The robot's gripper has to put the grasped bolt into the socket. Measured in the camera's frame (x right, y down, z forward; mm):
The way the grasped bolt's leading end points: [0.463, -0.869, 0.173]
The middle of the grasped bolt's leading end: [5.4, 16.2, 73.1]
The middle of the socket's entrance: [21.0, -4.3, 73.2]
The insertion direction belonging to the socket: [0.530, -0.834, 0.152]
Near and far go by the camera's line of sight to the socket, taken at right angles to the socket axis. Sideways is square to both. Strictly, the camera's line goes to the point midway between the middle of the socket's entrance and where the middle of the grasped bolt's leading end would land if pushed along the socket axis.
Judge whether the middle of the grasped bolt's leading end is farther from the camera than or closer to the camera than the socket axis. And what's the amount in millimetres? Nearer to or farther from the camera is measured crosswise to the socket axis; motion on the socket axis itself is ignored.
Farther, 3.3 mm
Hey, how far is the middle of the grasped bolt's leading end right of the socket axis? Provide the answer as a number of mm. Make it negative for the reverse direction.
-2.9
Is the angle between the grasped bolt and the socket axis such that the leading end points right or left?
Left
